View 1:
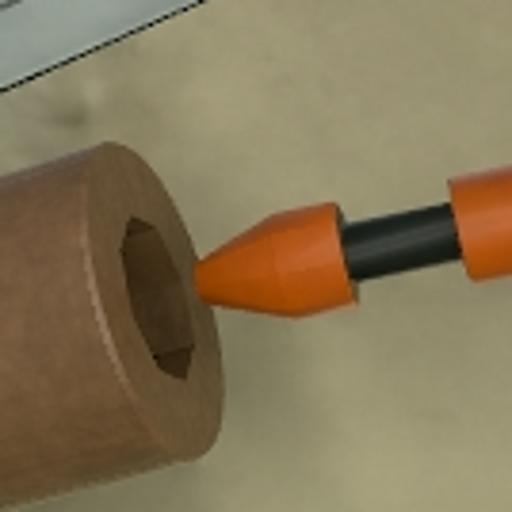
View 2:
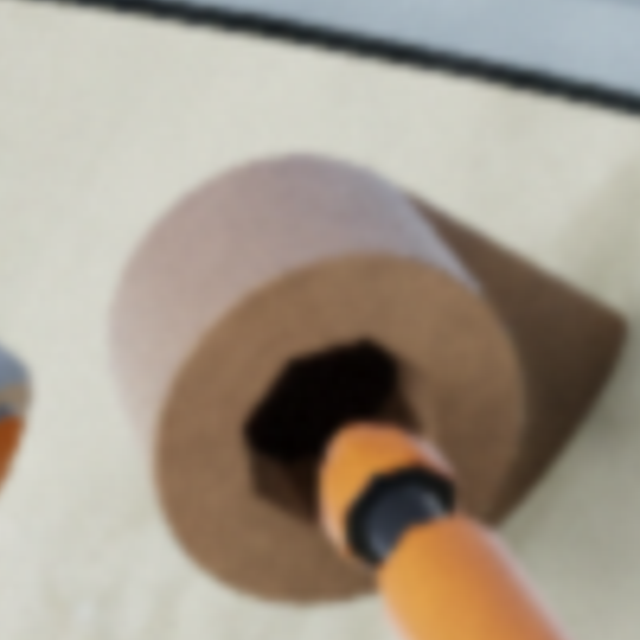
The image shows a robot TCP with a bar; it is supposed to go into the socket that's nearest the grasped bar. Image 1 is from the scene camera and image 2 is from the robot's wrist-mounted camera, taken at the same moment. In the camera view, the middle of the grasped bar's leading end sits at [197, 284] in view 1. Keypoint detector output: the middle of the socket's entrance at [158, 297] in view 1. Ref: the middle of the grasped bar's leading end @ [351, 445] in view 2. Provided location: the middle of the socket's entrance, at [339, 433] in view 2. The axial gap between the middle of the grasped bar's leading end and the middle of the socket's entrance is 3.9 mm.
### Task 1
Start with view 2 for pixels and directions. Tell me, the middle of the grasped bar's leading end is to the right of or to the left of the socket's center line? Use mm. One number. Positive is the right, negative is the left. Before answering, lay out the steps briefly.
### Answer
Leading end at [351, 445], socket at [339, 433]
Gap along the axis ≈ 3.9 mm
Pushed straight in, it lands at [343, 431]
Its miss has a component of 4.0 px to the right
Scale that way ≈ 13.18 px/mm
Offset = 4.0 / 13.18 = 0.3 mm
Final answer: 0.3

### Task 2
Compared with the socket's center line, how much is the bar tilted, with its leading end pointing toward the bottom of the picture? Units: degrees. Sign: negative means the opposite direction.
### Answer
-9
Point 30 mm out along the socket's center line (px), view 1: [471, 205]
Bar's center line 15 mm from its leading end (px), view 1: [360, 251]
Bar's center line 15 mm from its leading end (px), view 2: [404, 522]
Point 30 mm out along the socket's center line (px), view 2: [406, 550]
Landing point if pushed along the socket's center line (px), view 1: [158, 295]
